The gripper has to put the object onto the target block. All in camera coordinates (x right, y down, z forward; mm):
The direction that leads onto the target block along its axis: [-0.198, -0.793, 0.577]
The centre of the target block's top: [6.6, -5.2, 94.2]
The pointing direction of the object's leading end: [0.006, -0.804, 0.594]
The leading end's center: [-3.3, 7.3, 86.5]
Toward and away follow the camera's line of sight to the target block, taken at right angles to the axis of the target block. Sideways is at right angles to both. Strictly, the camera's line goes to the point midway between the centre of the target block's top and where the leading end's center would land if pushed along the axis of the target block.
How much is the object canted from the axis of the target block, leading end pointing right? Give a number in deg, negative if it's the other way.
12

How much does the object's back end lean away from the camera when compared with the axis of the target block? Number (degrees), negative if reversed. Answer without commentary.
-2

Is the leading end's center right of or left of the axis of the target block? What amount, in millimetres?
left, 12.6 mm
